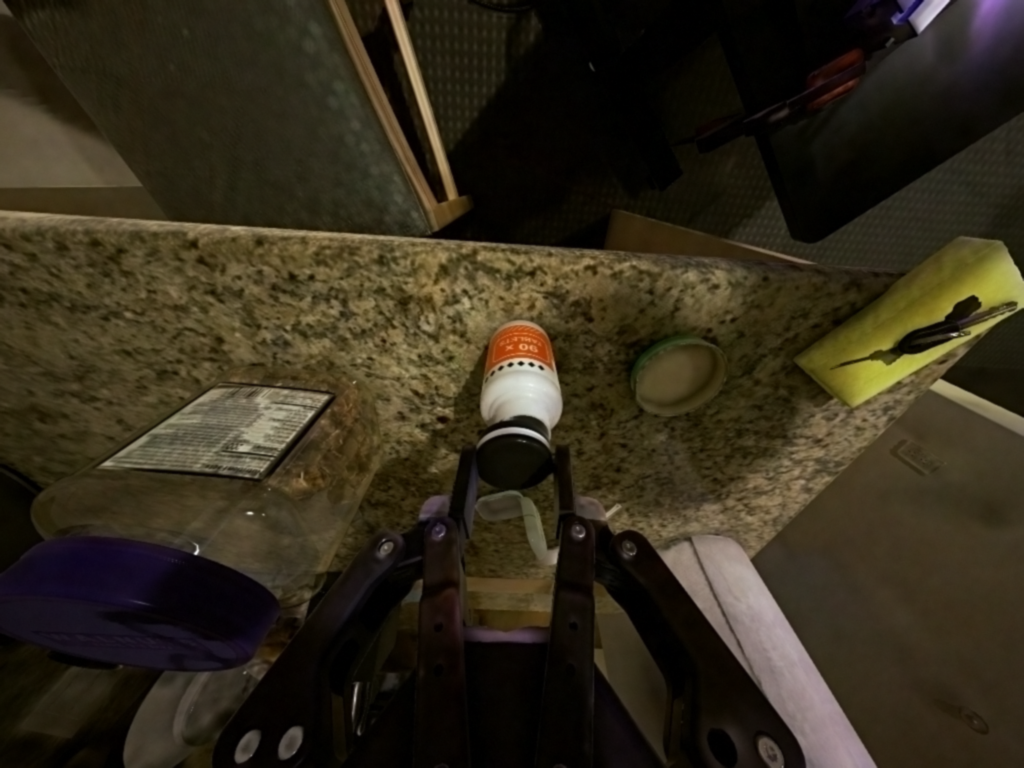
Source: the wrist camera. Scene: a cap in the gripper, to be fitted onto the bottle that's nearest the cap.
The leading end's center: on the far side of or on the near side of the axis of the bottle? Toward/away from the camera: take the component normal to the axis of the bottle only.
far side

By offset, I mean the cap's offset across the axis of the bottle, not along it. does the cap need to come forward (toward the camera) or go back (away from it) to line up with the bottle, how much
forward, 5 mm

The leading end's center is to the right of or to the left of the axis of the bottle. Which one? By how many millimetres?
5 mm left

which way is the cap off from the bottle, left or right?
left

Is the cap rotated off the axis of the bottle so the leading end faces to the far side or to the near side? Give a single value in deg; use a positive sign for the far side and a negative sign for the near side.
-1
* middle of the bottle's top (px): (521, 435)
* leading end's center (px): (513, 447)
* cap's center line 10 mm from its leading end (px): (513, 461)
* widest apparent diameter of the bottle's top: 58 px
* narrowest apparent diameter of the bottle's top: 42 px
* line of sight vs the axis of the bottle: 44°
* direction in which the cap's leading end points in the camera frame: [0.00, -0.58, 0.82]
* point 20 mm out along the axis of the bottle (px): (522, 464)
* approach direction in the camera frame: [0.01, -0.56, 0.83]
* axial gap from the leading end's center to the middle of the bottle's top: 3 mm
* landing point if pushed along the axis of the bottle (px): (513, 442)
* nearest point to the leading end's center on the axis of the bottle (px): (522, 440)
